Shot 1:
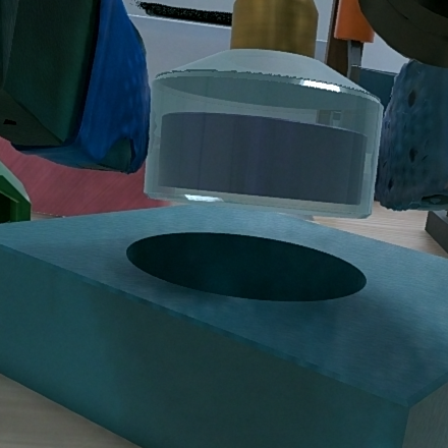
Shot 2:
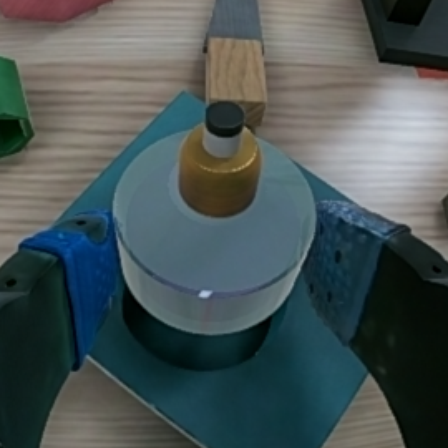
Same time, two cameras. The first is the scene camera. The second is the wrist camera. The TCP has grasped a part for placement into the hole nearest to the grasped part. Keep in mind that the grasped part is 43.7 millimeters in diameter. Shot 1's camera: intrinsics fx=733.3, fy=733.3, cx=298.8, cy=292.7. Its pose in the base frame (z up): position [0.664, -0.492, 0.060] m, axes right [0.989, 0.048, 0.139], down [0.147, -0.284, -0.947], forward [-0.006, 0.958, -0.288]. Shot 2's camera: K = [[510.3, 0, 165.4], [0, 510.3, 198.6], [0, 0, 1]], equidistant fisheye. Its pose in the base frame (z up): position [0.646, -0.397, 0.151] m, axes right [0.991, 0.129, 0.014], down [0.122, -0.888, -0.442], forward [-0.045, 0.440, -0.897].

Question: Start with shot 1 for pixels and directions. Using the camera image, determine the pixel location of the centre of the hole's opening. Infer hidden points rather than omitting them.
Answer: x=248, y=262
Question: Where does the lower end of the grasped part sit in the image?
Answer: x=258, y=208
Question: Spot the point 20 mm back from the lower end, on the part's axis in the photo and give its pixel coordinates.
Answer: x=267, y=102
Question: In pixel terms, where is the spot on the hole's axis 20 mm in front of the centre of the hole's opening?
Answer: x=261, y=157
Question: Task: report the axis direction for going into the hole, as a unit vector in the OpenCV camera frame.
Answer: [-0.14, 0.95, 0.29]
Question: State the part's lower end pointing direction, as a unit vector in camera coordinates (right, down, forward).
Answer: [-0.10, 0.99, 0.13]
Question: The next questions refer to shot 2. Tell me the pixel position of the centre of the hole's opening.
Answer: x=203, y=284
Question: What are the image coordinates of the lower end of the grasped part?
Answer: x=209, y=252
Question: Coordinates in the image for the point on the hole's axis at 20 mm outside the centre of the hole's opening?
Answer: x=211, y=259
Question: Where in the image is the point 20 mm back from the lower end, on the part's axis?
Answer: x=215, y=206
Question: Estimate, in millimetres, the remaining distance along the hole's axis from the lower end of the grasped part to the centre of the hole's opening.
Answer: 9.6 mm
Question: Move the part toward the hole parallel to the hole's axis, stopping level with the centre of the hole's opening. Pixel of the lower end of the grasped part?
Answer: x=206, y=265
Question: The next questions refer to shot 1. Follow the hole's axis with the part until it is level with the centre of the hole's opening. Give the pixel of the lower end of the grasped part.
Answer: x=252, y=255
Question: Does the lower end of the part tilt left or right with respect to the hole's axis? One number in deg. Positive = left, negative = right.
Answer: -2
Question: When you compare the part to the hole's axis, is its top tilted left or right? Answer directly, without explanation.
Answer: left
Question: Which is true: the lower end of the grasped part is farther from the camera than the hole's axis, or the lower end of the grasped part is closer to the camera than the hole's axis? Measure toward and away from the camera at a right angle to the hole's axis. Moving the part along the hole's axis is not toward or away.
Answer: farther
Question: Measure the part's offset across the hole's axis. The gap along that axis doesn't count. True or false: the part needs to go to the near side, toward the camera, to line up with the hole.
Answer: True
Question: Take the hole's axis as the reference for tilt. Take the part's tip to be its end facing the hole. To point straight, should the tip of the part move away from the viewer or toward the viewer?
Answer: away
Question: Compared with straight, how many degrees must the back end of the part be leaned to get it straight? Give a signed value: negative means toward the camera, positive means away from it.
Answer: -9°
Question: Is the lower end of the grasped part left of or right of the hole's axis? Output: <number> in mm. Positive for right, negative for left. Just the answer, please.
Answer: 0.6
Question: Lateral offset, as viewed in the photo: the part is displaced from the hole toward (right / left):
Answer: Right
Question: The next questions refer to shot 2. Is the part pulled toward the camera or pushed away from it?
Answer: pushed
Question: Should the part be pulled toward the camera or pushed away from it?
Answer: pulled
